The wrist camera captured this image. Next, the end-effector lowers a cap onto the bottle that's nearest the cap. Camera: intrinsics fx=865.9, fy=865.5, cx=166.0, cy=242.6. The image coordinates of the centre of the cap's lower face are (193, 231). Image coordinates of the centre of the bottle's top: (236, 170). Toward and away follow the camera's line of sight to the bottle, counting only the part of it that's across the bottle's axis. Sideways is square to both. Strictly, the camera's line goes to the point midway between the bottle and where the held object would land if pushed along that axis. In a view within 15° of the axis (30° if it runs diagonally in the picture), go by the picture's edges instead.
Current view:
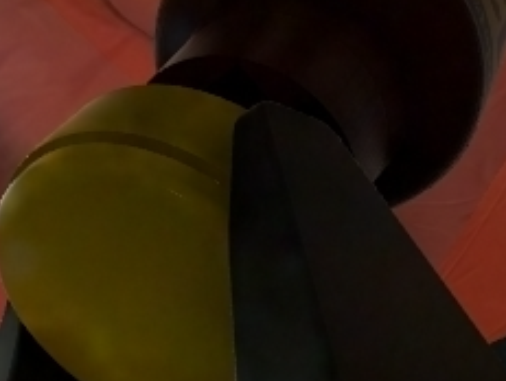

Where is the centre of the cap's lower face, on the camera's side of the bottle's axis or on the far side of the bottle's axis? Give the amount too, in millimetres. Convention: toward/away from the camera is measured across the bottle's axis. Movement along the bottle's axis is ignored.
3.4 mm to the far side
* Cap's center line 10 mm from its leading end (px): (156, 283)
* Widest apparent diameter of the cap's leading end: 331 px
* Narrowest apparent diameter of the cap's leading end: 231 px
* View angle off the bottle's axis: 41 degrees
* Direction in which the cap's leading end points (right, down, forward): [0.44, -0.60, 0.67]
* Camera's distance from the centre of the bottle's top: 10.9 cm
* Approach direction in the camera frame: [0.44, -0.59, 0.68]
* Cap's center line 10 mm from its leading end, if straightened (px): (155, 282)
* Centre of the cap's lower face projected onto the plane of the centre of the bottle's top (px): (225, 187)
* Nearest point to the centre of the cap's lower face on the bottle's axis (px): (204, 214)
